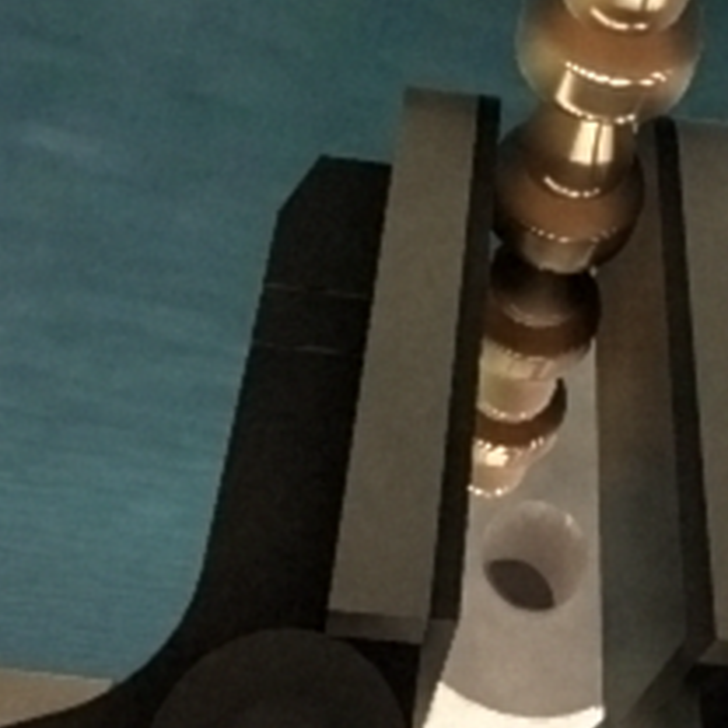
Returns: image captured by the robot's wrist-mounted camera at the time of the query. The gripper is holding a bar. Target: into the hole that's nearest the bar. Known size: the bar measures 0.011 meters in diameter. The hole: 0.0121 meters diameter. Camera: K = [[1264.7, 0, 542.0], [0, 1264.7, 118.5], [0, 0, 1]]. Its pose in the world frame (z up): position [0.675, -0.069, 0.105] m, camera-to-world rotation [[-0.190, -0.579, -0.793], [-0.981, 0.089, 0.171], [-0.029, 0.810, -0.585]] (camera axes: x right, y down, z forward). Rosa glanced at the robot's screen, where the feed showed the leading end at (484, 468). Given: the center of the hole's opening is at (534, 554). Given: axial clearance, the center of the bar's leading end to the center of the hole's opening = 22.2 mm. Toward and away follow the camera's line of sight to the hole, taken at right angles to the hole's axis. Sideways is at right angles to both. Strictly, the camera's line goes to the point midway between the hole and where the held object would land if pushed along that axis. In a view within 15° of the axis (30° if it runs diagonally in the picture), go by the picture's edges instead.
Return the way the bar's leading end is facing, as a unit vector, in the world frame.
[-0.94, 0.34, 0.07]

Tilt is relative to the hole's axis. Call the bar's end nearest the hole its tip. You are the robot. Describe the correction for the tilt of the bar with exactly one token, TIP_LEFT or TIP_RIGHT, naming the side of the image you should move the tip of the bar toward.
TIP_LEFT

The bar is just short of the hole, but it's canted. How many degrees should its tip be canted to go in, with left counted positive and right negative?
+1.7°

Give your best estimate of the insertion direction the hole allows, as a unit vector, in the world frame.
[-0.94, 0.34, 0.00]

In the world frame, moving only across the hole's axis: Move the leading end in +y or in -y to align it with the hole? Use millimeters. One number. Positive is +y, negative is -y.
-7.9

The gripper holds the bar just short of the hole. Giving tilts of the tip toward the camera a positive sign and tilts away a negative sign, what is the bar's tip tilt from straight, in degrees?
+3.9°

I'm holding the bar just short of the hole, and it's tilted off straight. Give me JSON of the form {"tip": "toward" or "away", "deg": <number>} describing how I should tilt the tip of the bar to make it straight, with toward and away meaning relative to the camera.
{"tip": "away", "deg": 3.9}

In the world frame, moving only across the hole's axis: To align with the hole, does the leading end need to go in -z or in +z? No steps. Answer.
+z
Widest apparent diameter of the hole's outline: 112 px
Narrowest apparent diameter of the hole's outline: 106 px
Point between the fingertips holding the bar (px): (552, 255)
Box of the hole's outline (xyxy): [480, 500, 588, 611]
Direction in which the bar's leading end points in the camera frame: [-0.16, 0.63, 0.76]
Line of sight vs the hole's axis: 18.7°
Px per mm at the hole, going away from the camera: 8.9
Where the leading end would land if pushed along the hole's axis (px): (460, 538)
